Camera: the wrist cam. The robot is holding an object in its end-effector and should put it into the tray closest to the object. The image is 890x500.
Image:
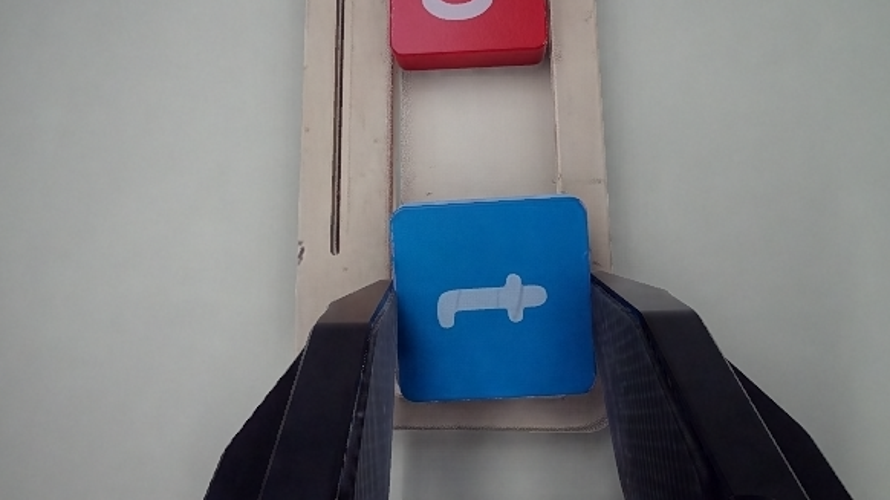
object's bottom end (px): (490, 288)
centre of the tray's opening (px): (475, 215)
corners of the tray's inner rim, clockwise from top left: (392, 58), (552, 50), (570, 395), (390, 395)
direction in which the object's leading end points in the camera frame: [0.03, -0.02, 1.00]
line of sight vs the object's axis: 12°
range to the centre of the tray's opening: 12.2 cm
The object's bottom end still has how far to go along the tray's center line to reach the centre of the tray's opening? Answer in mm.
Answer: Unclear when looking along the axis: about 0 to 13 mm. A look from the side would settle it.
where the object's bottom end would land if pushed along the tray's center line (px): (491, 288)
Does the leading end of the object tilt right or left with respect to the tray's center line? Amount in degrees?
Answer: 4° left
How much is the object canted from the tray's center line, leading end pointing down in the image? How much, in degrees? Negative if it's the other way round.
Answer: -12
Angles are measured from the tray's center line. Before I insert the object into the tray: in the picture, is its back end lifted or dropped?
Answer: Dropped
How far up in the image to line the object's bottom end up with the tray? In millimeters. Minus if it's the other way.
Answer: 14.2
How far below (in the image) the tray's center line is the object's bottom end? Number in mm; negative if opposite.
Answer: 14.2
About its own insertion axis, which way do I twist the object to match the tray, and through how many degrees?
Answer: Clockwise, through 2 degrees.
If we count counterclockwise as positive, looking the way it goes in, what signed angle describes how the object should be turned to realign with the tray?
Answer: -2°
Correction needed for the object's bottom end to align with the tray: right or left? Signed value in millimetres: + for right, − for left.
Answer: -3.1
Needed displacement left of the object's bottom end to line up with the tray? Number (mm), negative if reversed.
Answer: 3.1
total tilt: 13°
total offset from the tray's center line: 14.6 mm
